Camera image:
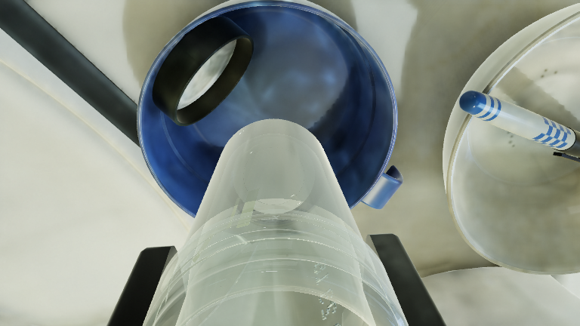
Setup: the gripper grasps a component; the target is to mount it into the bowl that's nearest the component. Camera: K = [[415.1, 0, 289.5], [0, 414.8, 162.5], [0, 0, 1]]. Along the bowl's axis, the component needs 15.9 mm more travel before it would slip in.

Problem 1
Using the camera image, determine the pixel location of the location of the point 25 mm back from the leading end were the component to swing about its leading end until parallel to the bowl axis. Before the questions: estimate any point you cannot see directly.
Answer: (275,209)
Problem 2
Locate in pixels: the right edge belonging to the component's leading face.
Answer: (327,169)
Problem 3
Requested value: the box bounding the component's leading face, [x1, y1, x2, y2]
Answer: [219, 118, 327, 220]
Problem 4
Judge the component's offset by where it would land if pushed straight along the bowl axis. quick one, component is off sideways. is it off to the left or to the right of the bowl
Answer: to the right
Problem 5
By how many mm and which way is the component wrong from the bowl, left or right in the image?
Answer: 1.2 mm right
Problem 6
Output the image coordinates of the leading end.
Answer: (273,171)
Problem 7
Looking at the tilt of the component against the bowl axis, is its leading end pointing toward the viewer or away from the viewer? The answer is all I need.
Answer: Away
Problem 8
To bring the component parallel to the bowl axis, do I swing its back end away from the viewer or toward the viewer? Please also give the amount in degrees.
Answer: 12 degrees away
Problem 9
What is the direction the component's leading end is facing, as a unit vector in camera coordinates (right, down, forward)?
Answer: [-0.04, -0.30, 0.95]
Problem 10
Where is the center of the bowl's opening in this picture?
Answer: (269,137)
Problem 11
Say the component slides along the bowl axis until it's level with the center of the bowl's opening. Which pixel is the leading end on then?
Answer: (273,152)
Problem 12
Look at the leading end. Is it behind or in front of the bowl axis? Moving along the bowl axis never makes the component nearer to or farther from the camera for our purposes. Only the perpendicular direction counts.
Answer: Behind
